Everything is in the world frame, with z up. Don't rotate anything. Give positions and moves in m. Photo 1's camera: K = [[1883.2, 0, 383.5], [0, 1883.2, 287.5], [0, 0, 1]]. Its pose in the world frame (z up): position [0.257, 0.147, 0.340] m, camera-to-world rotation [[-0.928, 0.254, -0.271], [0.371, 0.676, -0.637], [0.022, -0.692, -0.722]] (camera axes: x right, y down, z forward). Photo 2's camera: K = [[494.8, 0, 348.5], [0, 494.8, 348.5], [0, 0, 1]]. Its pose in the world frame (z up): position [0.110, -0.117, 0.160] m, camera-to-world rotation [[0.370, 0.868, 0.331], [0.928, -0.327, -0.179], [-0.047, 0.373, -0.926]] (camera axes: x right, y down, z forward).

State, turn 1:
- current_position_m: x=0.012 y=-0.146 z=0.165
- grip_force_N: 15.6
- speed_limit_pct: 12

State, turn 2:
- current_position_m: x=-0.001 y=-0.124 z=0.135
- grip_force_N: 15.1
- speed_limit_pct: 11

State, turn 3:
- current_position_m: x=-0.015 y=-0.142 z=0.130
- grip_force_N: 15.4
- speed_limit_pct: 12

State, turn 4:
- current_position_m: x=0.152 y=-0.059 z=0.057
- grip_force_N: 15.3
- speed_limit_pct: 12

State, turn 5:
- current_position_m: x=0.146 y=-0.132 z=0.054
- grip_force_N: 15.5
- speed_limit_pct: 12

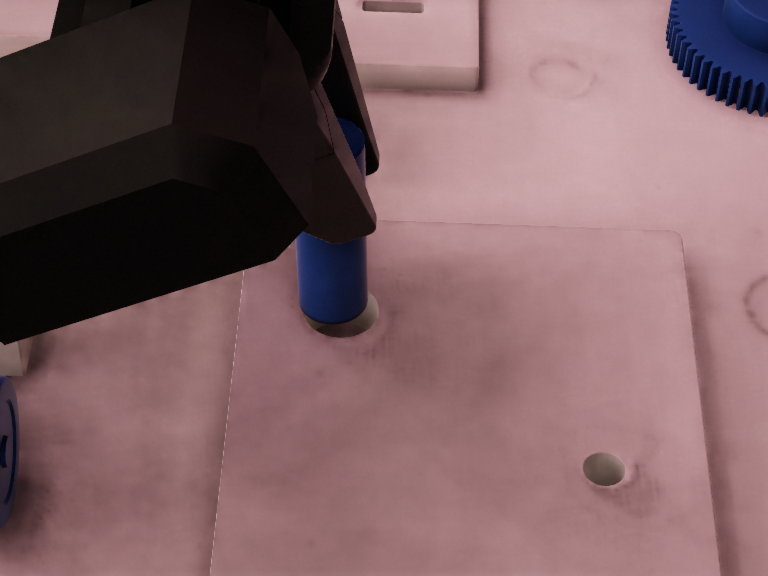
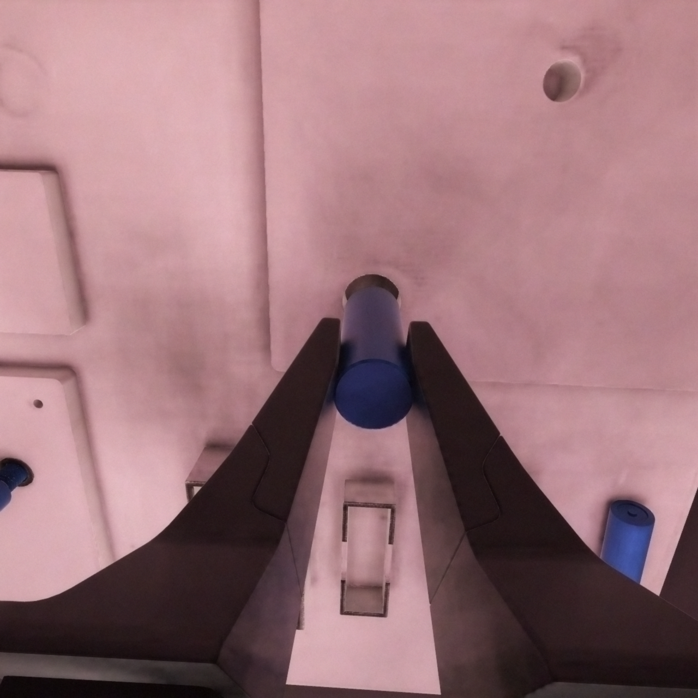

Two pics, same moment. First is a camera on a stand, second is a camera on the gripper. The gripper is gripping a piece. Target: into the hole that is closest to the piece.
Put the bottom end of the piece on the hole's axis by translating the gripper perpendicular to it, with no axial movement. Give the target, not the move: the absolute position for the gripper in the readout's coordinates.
x=0.144 y=-0.131 z=0.054

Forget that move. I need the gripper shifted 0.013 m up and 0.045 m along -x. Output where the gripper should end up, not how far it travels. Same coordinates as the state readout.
x=0.101 y=-0.132 z=0.067

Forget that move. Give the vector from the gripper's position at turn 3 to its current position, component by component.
x=0.161 y=0.010 z=-0.076
